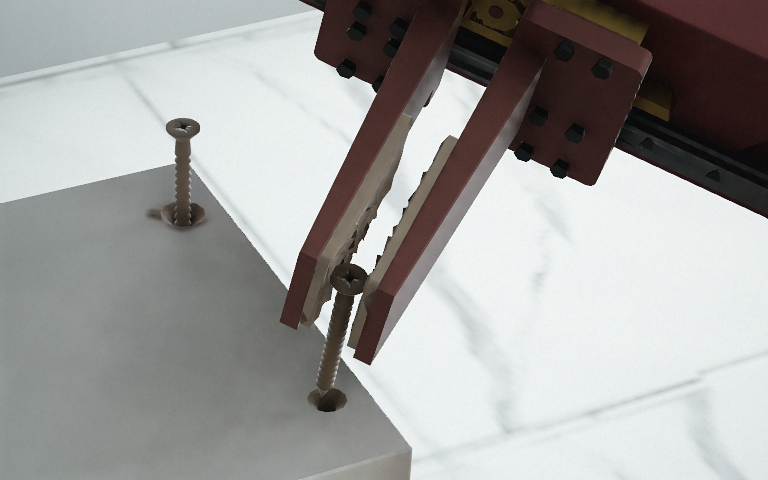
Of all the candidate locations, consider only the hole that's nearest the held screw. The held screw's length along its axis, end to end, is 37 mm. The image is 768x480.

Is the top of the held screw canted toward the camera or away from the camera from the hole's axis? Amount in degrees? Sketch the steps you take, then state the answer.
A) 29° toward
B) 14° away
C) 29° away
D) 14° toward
If it were straight, the held screw would be seen about 51° from end-on
It's seen about 37° from end-on
Its top leans 51 - 37 = 14° toward the camera, so its bottom points away from the camera
Final answer: D
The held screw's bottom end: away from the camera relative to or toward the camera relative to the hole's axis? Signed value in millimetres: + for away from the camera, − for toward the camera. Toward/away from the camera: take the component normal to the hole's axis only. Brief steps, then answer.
Bottom at [321, 398], hole at [327, 399]
Gap along the axis ≈ 2.0 mm
Pushed straight in, it lands at [320, 406]
Its miss has a component of 6.7 px toward the camera
Scale that way ≈ 3.26 px/mm
Offset = 6.7 / 3.26 = 2.1 mm
Final answer: -2.1
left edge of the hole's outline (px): [310, 398]
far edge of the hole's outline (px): [327, 388]
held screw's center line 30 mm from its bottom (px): [344, 300]
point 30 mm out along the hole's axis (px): [333, 273]
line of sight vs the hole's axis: 51°
